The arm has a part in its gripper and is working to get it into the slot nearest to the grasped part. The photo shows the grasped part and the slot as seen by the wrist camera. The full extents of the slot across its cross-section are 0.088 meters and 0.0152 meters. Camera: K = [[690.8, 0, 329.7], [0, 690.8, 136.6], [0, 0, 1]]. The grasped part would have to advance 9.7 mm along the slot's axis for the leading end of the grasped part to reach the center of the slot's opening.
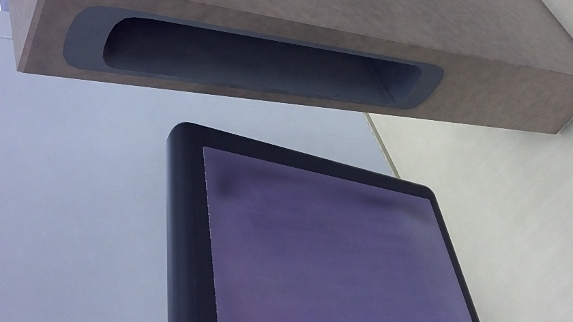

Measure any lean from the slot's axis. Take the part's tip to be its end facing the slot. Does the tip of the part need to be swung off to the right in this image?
No.

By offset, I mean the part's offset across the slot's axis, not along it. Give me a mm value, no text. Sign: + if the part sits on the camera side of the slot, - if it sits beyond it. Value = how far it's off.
-29.5

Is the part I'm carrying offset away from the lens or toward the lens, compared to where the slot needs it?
It's offset away from the lens.

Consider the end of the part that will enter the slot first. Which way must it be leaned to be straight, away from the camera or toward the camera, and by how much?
Toward the camera, 8°

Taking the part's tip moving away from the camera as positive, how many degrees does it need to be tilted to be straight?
-8°

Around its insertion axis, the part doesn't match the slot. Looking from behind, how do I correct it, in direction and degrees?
Counter-clockwise by 2°

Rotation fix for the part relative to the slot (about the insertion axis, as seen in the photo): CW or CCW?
CCW

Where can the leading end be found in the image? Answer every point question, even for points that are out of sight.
(310, 162)

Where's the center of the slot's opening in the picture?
(283, 67)

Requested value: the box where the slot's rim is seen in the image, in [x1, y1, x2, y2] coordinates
[103, 20, 417, 102]

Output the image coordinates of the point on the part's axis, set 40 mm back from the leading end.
(336, 287)

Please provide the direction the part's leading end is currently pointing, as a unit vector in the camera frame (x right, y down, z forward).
[-0.17, -0.72, 0.68]

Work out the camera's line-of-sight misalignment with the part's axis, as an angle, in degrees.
49 degrees

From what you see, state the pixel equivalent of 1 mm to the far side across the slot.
2.7

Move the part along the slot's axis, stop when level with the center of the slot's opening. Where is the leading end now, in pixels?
(299, 136)
